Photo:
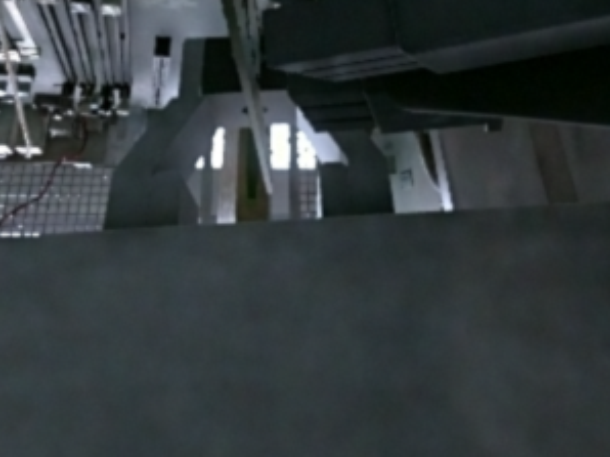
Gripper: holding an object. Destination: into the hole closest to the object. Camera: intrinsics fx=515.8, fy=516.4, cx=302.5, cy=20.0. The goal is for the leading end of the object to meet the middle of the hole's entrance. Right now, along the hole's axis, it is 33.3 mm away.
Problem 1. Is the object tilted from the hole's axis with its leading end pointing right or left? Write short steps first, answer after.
Leading end at [270, 151]
50 mm back along its center line: [260, 96]
If it were straight, that would be at [308, 118]
The difference has a component of 47.0 px left
At about 3.37 px/mm, that's 47.0 / 3.37 = 13.9 mm
Its rear end leans asin(13.9 / 50) = 16° that way, so its leading end points right
So: right

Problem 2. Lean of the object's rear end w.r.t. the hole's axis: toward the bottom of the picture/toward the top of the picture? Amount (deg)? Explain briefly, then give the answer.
Leading end at [270, 151]
50 mm back along its center line: [260, 96]
If it were straight, that would be at [308, 118]
The difference has a component of 20.6 px toward the top of the picture
At about 3.38 px/mm, that's 20.6 / 3.38 = 6.1 mm
Its rear end leans asin(6.1 / 50) = 7° that way, so its leading end points toward the bottom of the picture
So: up, 7°

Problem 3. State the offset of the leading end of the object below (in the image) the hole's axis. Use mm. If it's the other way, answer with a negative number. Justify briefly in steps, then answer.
Leading end at [270, 151], hole at [252, 159]
Gap along the axis ≈ 33.3 mm
Pushed straight in, it lands at [253, 166]
Its miss has a component of 6.6 px toward the bottom of the picture
Scale that way ≈ 2.39 px/mm
Offset = 6.6 / 2.39 = 2.8 mm
So: +2.8

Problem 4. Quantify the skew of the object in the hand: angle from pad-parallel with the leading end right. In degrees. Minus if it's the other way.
0

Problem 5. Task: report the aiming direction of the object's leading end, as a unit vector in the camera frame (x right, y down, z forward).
[0.01, 0.53, 0.85]

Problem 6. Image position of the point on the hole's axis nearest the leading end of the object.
[269, 143]
